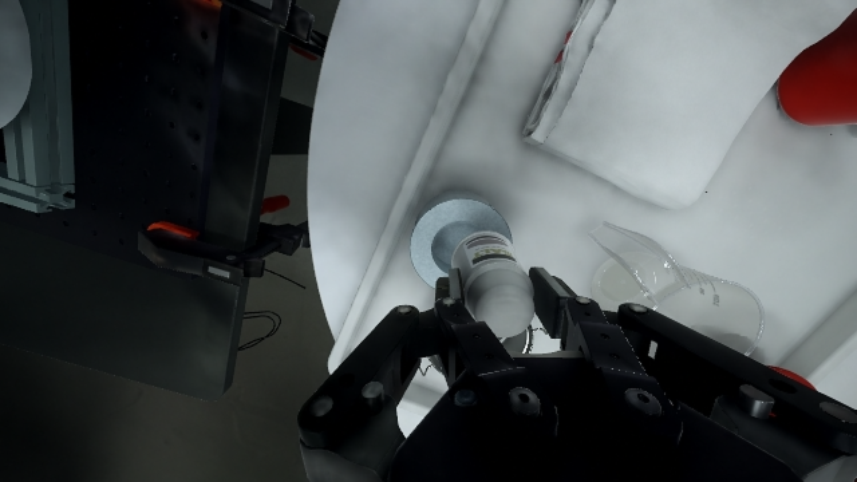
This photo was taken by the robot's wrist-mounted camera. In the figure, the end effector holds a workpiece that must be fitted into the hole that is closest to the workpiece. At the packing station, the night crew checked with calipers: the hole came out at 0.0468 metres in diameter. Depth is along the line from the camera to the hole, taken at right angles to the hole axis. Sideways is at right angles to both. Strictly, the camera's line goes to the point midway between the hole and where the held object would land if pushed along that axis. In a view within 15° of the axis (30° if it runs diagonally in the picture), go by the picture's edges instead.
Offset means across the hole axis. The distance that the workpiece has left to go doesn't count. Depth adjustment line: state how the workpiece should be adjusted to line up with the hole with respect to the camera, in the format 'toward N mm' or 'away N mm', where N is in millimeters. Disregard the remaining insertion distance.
toward 5.2 mm
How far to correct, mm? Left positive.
13.2 mm
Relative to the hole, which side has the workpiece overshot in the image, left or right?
Right
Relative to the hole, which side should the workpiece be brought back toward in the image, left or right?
Left
